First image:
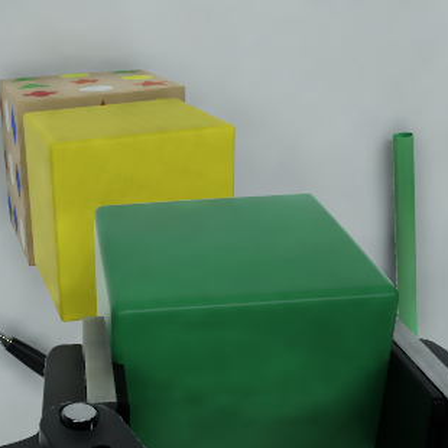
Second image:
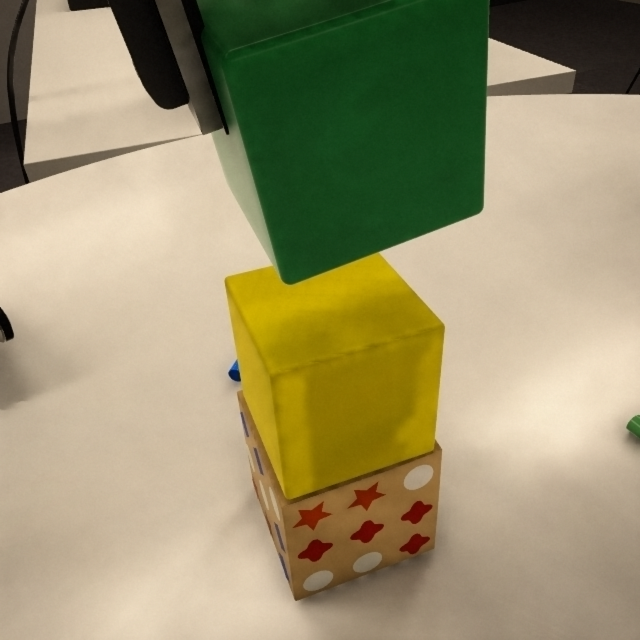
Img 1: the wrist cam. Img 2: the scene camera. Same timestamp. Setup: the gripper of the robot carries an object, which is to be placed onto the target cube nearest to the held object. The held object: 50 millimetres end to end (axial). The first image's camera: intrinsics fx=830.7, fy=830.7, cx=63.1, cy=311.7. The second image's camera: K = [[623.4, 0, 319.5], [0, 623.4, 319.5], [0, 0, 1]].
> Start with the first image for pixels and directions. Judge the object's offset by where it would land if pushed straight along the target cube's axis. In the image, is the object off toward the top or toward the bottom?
Bottom

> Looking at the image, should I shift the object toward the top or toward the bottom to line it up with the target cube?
Shift it toward the top of the image.

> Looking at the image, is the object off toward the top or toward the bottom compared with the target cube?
It's off toward the bottom of the image.

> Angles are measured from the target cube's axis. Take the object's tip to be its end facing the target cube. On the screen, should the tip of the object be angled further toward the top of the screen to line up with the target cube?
No

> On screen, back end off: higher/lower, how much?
Lower, 5°

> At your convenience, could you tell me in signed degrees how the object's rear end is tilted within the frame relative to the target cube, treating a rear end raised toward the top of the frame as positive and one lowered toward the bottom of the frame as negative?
-5°

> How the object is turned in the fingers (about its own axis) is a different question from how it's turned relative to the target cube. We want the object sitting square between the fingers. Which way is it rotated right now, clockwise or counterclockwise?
Right now it's rotated counterclockwise, by 2°.

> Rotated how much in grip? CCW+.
+2°

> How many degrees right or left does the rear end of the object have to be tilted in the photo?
8° right.

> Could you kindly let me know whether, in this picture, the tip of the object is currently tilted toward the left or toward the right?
The tip is tilted toward the right.

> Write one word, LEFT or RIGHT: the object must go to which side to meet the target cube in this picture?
LEFT

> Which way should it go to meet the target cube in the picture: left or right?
Left

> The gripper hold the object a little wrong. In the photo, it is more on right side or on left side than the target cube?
Right side
